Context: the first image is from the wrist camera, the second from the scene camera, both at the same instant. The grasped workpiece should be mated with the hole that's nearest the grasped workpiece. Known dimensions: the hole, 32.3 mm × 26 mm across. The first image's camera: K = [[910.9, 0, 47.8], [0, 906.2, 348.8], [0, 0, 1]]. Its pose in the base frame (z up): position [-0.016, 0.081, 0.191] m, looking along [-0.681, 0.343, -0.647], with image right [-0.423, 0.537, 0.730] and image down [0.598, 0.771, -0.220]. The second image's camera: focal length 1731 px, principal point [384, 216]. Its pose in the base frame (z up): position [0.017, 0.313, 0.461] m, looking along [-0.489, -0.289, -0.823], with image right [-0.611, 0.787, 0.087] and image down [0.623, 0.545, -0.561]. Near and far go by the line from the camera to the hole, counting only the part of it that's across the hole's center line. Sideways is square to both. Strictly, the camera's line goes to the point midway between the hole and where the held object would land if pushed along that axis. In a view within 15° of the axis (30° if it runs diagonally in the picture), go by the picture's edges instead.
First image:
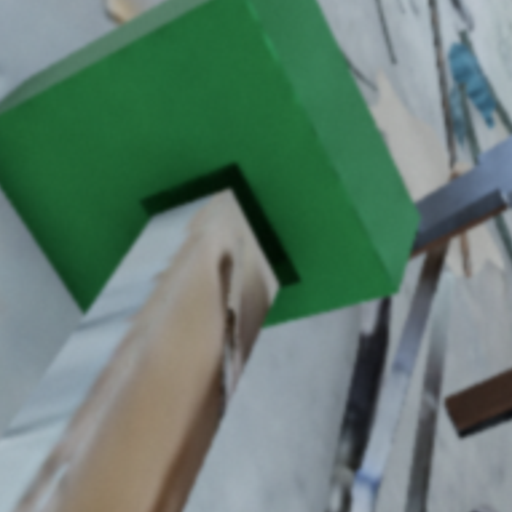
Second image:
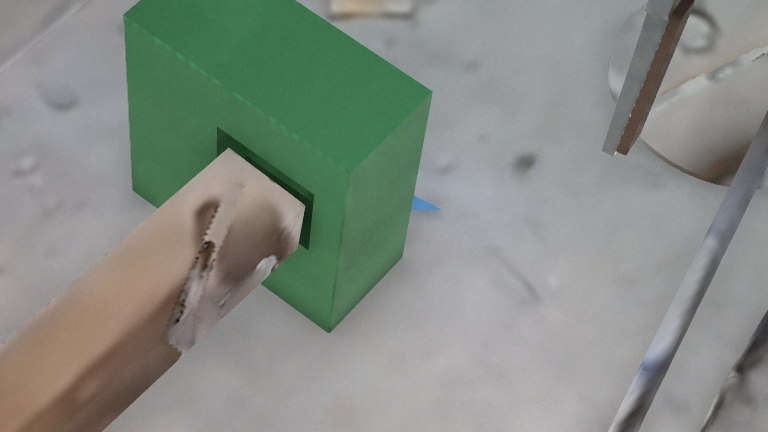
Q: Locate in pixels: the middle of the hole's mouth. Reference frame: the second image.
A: [263, 189]

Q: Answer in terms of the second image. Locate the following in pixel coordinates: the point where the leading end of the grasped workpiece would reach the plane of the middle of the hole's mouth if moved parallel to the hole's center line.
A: [267, 194]

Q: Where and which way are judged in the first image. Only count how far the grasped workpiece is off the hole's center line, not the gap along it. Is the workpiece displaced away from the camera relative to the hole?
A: Yes

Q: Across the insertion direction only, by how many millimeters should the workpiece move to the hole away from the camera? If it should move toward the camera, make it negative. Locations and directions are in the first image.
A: -1.8 mm

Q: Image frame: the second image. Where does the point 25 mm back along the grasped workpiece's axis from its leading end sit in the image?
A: [198, 254]

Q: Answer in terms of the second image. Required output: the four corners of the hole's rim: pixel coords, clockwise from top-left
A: [217, 126], [314, 194], [308, 250], [215, 184]

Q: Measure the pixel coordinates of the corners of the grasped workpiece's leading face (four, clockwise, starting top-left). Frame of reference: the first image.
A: [154, 214], [231, 186], [279, 285], [203, 306]

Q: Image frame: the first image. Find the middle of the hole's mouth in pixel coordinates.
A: [219, 240]

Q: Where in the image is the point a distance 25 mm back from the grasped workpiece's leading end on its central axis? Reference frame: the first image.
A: [181, 306]

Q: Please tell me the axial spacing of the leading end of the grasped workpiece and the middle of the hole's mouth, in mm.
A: 1.1

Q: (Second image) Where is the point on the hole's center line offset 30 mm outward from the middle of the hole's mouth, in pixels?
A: [186, 262]

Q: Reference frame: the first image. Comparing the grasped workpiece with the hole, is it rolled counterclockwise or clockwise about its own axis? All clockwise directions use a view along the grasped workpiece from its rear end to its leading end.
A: Clockwise

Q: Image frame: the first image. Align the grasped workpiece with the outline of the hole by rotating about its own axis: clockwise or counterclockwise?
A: Counterclockwise

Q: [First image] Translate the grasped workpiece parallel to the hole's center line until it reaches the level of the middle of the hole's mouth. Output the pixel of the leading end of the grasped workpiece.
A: [218, 247]

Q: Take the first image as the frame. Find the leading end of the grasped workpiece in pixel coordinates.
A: [216, 249]

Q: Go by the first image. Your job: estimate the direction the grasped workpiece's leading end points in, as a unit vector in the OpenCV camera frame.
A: [0.43, -0.56, 0.71]

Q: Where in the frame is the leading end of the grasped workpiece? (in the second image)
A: [264, 197]

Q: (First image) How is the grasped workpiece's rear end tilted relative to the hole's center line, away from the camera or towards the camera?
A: Towards

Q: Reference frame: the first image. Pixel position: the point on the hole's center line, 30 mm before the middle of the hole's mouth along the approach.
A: [176, 315]

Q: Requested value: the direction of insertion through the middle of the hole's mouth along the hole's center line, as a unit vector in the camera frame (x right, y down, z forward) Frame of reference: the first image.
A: [0.42, -0.60, 0.68]
